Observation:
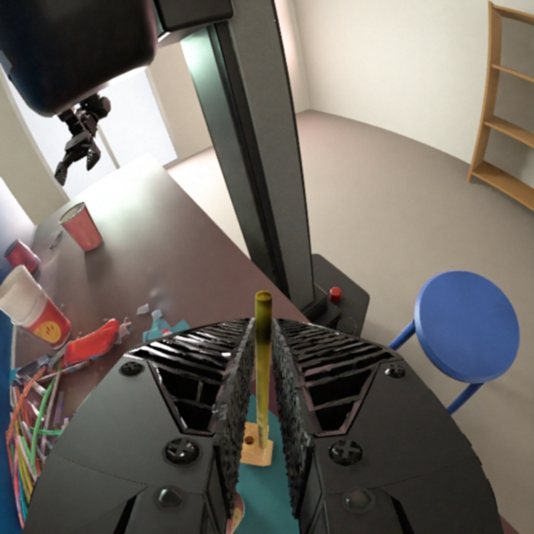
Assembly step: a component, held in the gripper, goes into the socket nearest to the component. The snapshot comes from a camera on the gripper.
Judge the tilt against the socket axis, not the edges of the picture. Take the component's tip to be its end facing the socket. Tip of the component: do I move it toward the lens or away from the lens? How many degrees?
Away from the lens, 5°
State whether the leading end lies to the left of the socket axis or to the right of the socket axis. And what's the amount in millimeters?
Right, 9.1 mm
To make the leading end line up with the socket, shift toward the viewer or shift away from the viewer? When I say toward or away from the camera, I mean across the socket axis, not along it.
Away
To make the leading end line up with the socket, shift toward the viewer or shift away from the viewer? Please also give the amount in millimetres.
Away, 6.0 mm
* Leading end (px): [262, 445]
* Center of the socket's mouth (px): [249, 440]
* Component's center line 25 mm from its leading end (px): [262, 429]
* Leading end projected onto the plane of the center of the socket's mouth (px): [262, 447]
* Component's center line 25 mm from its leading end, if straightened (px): [262, 433]
